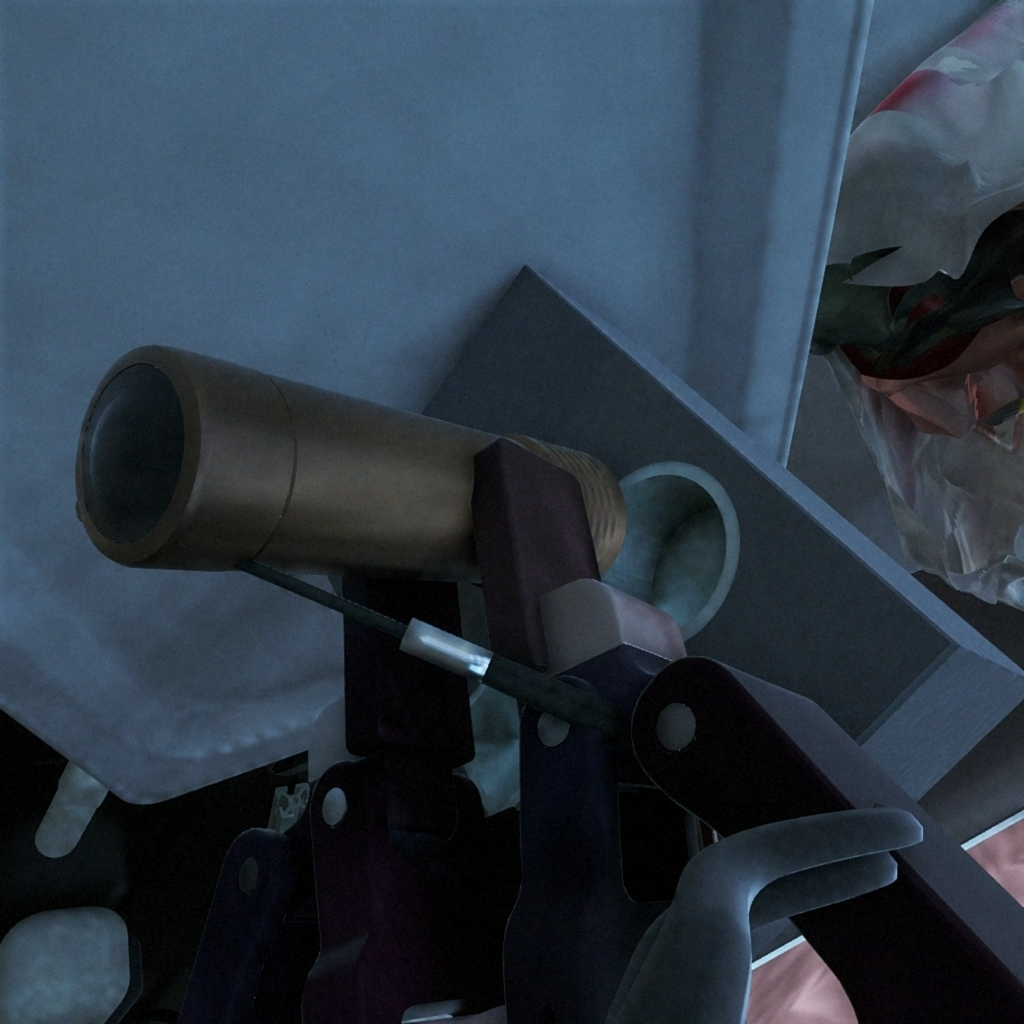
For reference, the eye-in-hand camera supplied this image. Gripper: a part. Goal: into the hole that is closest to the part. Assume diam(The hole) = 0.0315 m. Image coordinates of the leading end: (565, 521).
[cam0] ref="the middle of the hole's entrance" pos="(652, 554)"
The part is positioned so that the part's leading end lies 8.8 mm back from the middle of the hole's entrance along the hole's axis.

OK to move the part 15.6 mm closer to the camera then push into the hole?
No. Tilt the part's back end 7° up in the image and 12° farther from the camera, pivoting on its leading end. Then make that move, and guide it straight in.
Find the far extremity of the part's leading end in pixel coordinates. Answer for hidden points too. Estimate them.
(511, 501)
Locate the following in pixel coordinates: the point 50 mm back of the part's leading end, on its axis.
(385, 493)
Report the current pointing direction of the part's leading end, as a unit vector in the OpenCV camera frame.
[0.58, 0.09, 0.81]
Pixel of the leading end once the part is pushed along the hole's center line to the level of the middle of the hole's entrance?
(593, 533)
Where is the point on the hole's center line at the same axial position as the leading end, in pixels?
(623, 543)
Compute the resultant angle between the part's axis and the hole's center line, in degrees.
14°
